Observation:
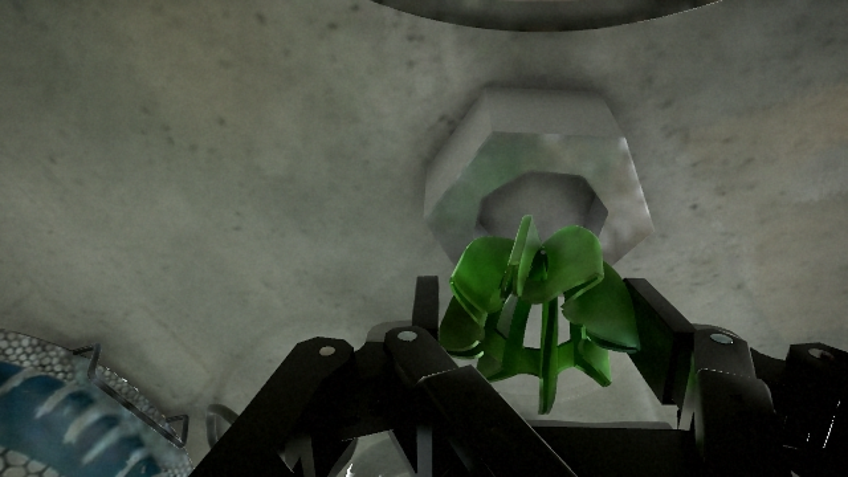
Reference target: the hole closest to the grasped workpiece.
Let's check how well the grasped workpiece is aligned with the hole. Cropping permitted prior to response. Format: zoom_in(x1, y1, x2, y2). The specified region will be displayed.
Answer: zoom_in(400, 70, 720, 390)
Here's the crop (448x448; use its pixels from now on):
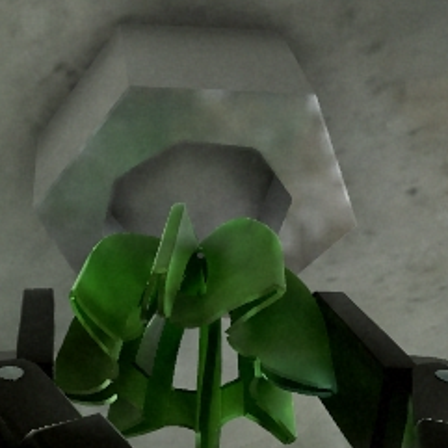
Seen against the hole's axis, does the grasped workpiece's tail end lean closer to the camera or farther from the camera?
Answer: closer
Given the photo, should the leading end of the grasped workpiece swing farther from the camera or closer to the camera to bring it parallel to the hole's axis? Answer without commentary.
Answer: closer
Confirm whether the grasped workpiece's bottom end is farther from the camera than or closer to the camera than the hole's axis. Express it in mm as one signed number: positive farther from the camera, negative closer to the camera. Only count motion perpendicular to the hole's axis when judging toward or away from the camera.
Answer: 2.4
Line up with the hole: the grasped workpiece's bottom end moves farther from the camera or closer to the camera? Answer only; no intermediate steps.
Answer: closer
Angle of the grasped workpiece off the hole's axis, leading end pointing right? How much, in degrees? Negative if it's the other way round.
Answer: 11
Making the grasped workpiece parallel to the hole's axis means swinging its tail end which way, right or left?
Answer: right
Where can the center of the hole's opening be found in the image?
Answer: (194, 218)
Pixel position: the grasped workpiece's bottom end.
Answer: (200, 255)
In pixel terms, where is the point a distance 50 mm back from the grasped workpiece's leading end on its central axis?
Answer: (181, 386)
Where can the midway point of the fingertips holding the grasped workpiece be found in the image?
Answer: (175, 320)
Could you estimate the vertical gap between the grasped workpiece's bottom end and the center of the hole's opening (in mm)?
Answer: 12.9 mm
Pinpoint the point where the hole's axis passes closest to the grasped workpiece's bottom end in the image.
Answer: (201, 248)
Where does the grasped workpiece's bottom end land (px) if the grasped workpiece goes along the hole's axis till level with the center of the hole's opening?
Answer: (194, 225)
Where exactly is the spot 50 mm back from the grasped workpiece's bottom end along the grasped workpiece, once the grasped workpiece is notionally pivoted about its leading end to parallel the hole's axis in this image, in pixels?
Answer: (233, 409)
